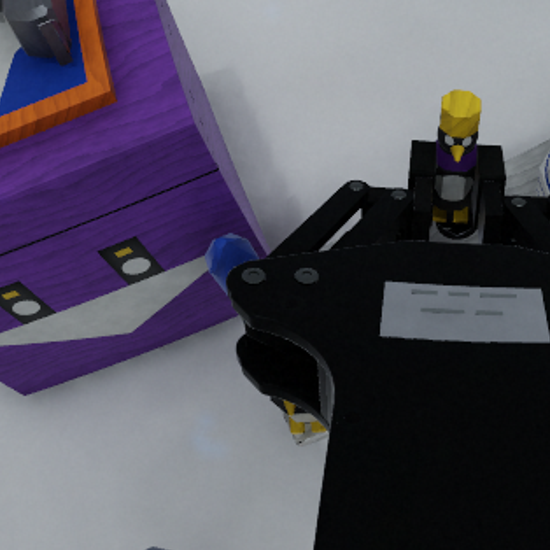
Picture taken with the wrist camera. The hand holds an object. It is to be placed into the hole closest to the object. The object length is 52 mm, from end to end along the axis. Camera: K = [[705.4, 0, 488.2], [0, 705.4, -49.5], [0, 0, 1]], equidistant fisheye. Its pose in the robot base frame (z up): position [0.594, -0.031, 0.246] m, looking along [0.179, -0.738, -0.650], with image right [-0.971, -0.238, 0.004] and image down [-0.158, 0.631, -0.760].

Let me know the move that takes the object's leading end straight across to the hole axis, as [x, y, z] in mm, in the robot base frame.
[-1.4, -6.2, 0.0]
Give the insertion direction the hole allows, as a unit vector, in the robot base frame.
[0.00, 0.00, -1.00]
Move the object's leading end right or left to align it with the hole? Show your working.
Leading end at [446, 223], hole at [457, 220]
Gap along the axis ≈ 8.9 mm
Pushed straight in, it lands at [448, 235]
Its miss has a component of 10.6 px left
Scale that way ≈ 3.17 px/mm
Offset = 10.6 / 3.17 = 3.3 mm
Answer: right
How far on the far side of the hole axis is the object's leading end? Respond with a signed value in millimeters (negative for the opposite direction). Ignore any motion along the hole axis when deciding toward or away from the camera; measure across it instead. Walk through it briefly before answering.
Leading end at [446, 223], hole at [457, 220]
Gap along the axis ≈ 8.9 mm
Pushed straight in, it lands at [448, 235]
Its miss has a component of 14.7 px closer to the camera
Scale that way ≈ 2.76 px/mm
Offset = 14.7 / 2.76 = 5.3 mm
Answer: -5.3
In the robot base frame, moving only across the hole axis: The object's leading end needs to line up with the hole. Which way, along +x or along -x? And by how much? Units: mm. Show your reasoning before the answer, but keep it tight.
Move right ≈ 3.4 mm, along [-0.94, -0.34, 0.00]
Move farther from the camera ≈ 5.3 mm, along [0.34, -0.94, 0.00]
x: 3.4 × -0.94 + 5.3 × 0.34 = -1.4 mm
Answer: -x, 1.4 mm
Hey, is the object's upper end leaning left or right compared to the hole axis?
right
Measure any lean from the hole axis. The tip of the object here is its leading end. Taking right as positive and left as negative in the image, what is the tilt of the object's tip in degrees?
-7°
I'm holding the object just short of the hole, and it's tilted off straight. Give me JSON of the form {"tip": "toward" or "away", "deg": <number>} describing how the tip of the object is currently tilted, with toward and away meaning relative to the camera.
{"tip": "toward", "deg": 9}
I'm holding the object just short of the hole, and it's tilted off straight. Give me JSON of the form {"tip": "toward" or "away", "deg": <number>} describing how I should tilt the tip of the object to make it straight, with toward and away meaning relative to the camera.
{"tip": "away", "deg": 9}
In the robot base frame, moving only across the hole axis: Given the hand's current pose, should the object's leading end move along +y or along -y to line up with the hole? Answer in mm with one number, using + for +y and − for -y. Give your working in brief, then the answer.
Move right ≈ 3.4 mm, along [-0.94, -0.34, 0.00]
Move farther from the camera ≈ 5.3 mm, along [0.34, -0.94, 0.00]
y: 3.4 × -0.34 + 5.3 × -0.94 = -6.1 mm
Answer: -6.1
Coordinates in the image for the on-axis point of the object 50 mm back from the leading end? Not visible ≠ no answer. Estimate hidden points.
[461, 107]
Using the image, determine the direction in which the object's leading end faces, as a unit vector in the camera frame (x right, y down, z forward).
[-0.11, 0.85, 0.51]
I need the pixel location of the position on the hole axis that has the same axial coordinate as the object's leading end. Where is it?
[456, 207]
